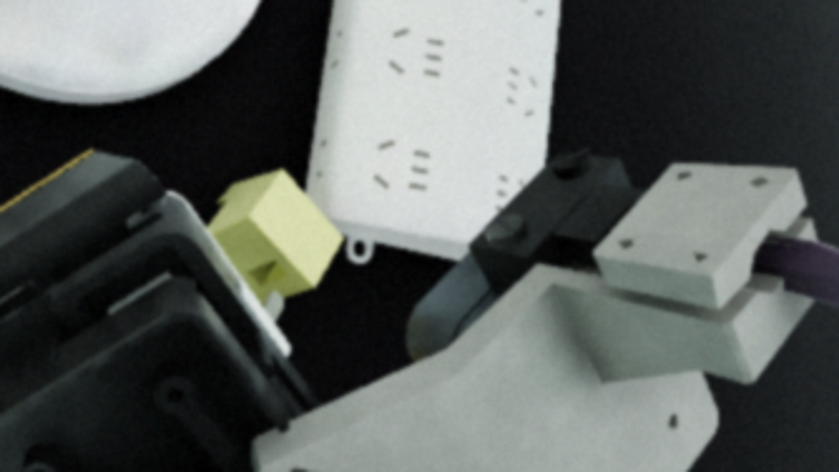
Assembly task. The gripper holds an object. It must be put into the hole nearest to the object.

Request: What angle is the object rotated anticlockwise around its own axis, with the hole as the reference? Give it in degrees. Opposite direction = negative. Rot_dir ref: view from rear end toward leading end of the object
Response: -11.7

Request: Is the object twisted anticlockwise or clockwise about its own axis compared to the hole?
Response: clockwise

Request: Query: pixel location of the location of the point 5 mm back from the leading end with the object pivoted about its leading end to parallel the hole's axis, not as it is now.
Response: (256, 309)

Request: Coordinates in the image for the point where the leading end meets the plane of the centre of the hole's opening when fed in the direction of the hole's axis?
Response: (276, 278)

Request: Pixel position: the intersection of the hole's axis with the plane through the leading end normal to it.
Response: (255, 293)

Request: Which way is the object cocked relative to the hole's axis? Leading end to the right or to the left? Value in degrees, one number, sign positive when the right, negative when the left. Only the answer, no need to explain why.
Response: -2.1

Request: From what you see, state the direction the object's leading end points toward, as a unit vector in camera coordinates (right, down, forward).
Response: [0.41, -0.61, 0.68]

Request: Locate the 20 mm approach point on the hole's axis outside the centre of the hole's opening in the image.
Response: (239, 316)

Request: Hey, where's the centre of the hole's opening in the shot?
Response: (267, 273)

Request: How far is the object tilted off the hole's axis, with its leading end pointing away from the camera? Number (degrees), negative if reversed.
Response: 3.9

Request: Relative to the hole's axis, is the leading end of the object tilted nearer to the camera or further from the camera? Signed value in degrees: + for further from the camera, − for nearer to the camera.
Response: 3.9

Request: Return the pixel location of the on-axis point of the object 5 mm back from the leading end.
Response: (257, 309)

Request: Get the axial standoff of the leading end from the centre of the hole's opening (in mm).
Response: 9.3 mm

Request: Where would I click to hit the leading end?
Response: (263, 298)

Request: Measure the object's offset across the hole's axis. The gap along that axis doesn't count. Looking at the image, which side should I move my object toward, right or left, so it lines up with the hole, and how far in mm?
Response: Left, 3.2 mm

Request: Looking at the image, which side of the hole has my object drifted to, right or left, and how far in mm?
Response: Right, 3.2 mm

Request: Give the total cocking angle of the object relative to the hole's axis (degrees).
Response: 4.5°
